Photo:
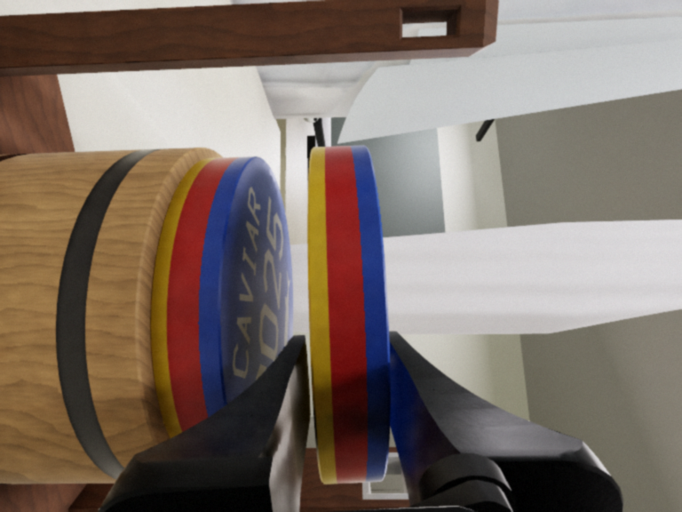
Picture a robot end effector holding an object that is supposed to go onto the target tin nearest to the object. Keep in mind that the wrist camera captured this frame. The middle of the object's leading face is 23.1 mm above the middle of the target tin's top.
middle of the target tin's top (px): (270, 304)
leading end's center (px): (320, 305)
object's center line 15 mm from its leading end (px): (356, 304)
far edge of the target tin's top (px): (293, 304)
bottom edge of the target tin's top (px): (270, 457)
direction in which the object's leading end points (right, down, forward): [-1.00, 0.04, -0.01]
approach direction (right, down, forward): [-1.00, 0.03, 0.03]
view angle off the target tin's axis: 78 deg
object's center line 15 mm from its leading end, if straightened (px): (356, 305)
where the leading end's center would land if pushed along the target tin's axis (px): (265, 307)
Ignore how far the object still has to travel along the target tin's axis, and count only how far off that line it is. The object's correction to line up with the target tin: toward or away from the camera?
Away
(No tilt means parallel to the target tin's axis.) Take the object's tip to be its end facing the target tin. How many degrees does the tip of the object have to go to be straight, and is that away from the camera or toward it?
2°, away from the camera
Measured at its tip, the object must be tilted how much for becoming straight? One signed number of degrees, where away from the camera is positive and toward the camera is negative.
+2°
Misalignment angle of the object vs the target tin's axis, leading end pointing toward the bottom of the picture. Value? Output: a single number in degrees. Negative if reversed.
1
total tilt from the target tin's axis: 3 deg
